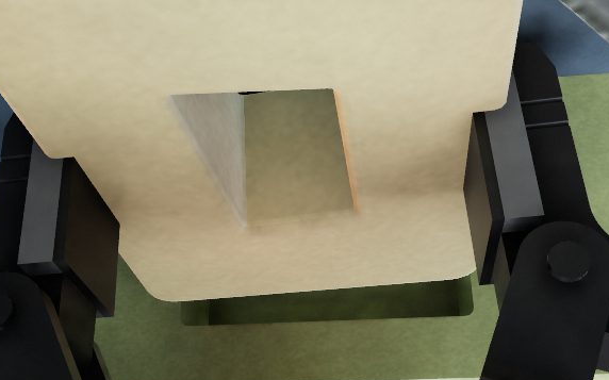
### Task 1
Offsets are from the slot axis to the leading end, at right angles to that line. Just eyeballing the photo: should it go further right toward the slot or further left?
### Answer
It should go further right.
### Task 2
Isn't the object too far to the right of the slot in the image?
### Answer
No
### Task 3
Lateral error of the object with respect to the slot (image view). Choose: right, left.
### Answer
Left
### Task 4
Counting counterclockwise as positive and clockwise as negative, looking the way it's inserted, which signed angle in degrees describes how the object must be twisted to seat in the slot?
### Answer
-3°
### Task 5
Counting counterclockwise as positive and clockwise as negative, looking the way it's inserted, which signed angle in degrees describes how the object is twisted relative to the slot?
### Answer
3°
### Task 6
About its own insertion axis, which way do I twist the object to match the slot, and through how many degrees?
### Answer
Clockwise, through 3 degrees.
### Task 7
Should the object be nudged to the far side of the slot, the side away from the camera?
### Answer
Yes
